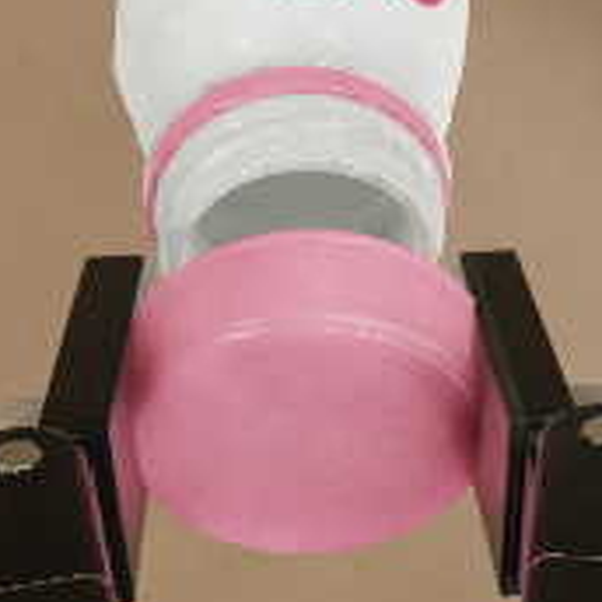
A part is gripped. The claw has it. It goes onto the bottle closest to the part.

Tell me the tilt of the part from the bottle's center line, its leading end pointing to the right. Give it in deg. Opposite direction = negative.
1
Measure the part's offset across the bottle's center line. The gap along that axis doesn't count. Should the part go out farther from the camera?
Yes
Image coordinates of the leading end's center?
[307, 369]
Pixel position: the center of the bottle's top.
[302, 267]
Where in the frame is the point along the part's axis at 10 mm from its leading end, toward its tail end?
[310, 438]
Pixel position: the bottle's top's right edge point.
[440, 258]
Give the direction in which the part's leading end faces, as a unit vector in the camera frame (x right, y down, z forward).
[-0.12, -0.71, 0.69]
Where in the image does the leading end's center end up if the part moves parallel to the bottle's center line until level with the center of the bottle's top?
[298, 237]
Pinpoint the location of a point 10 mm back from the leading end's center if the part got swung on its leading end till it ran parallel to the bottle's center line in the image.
[312, 437]
